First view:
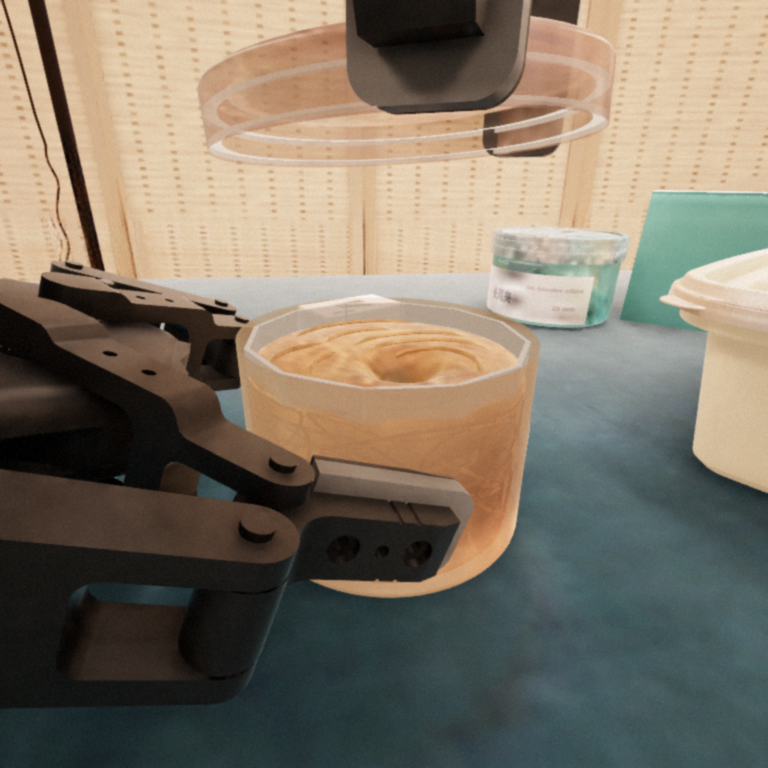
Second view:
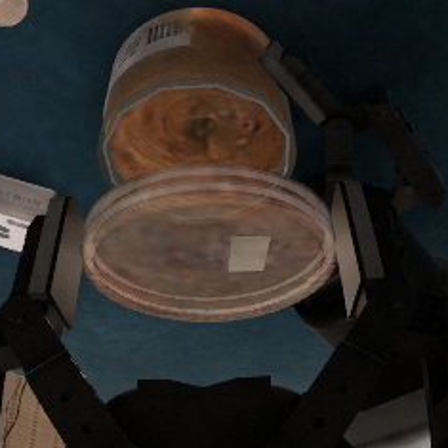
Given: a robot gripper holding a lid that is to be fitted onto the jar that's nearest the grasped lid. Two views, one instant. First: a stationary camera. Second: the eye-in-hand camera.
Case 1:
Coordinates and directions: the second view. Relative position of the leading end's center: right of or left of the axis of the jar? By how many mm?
right, 4 mm

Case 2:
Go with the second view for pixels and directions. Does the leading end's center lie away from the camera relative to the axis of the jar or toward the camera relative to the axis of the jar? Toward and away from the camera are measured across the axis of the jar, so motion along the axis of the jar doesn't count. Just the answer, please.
toward

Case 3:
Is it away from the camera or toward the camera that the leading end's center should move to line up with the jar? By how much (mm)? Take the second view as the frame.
away, 5 mm

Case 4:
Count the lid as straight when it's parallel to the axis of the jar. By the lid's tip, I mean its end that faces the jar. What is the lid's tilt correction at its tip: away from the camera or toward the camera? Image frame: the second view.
The tip needs 4.8° away from the camera.

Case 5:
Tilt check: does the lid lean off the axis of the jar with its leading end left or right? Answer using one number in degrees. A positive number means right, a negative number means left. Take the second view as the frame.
0.3

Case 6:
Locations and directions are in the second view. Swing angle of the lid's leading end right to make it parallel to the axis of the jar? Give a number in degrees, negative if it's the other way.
-0.3
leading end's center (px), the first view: (403, 147)
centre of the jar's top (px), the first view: (387, 333)
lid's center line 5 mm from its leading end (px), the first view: (402, 123)
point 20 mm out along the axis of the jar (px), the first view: (389, 262)
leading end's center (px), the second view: (208, 243)
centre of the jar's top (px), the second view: (197, 160)
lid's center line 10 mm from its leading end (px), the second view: (209, 268)
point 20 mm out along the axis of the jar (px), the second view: (197, 195)
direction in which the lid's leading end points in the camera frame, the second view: [0.01, -0.70, 0.71]
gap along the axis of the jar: 47 mm
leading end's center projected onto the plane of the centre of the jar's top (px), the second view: (206, 151)
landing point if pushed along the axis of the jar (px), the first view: (397, 340)
